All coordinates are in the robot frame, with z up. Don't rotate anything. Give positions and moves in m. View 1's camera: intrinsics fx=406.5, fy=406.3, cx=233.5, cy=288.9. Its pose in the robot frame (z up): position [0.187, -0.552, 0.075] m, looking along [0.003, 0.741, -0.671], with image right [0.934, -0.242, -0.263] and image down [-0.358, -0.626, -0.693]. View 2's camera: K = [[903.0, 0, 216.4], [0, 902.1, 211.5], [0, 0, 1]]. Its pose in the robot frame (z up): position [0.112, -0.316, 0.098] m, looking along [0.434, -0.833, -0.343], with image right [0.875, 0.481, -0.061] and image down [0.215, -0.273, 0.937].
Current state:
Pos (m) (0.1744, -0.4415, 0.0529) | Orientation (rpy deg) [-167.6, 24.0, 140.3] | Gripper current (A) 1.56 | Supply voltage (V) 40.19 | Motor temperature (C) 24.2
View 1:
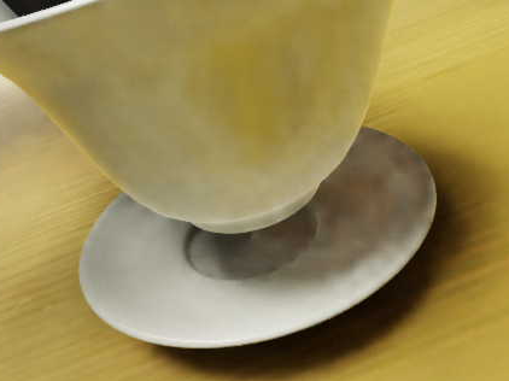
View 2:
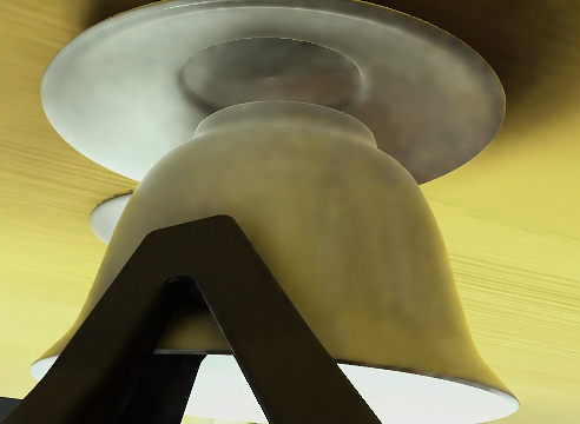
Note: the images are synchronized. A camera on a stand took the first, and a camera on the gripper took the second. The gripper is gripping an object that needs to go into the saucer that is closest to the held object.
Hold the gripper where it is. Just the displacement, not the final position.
(0.0000, 0.0000, 0.0000)
